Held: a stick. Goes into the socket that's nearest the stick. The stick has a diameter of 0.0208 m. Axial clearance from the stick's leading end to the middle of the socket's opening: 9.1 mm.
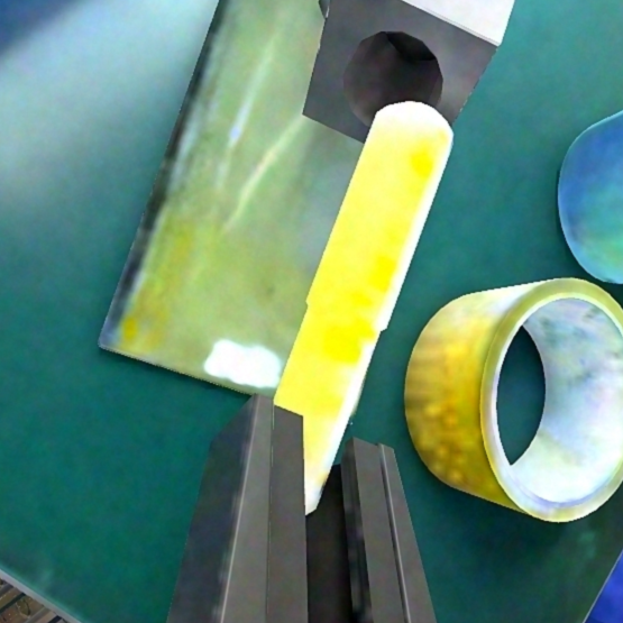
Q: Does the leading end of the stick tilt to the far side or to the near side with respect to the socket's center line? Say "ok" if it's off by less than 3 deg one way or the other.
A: Near side
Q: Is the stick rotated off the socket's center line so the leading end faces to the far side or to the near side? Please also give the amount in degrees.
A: 22 deg to the near side
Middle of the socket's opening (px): (391, 87)
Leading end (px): (416, 122)
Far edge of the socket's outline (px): (374, 130)
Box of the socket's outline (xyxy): [343, 31, 443, 134]
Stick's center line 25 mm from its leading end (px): (383, 211)
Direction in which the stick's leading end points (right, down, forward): [0.35, -0.94, 0.06]
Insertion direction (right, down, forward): [0.35, -0.83, 0.42]
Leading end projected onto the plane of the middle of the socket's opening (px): (425, 100)
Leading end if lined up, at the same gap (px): (381, 107)
